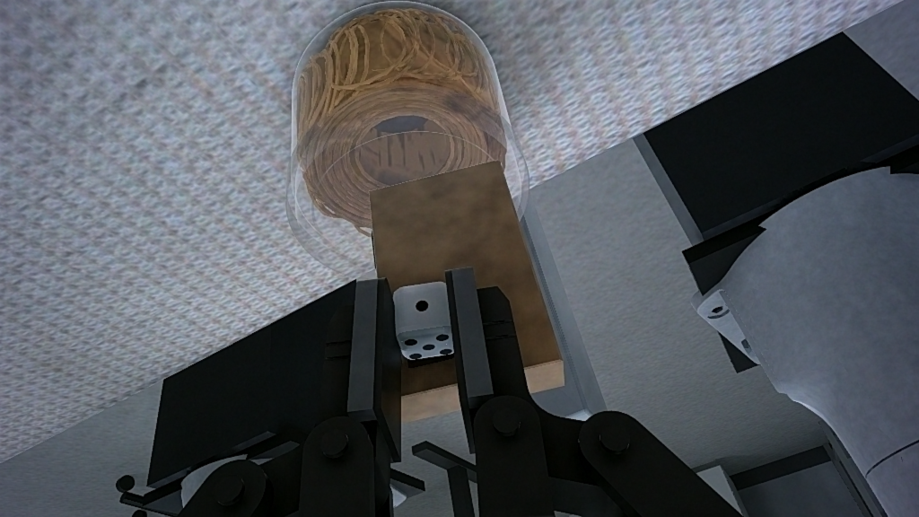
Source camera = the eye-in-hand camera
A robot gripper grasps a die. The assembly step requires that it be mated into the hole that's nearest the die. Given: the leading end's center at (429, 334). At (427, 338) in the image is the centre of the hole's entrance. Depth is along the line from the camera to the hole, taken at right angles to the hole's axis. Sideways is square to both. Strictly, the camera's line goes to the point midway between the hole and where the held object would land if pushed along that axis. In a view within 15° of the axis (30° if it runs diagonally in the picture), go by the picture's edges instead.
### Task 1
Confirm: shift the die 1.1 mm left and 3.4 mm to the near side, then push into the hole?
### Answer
Not yet. That move goes the wrong way. Tilt the die's back end 3 degrees left and 4 degrees to the far side, pivoting on its leading end. Twist it 3 degrees counterclockwise, as seen from its back end. Shift the die 1.1 mm left and 3.4 mm to the far side. Then push it straight in.
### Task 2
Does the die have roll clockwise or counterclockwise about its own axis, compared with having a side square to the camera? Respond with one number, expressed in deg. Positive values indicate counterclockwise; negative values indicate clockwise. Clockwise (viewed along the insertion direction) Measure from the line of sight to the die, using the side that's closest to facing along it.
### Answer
-9
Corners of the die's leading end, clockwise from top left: (401, 315), (453, 307), (459, 355), (405, 363)
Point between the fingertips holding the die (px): (422, 320)
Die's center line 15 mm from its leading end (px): (422, 306)
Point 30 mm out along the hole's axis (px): (401, 276)
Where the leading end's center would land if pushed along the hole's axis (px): (435, 346)
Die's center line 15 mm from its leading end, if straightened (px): (417, 304)
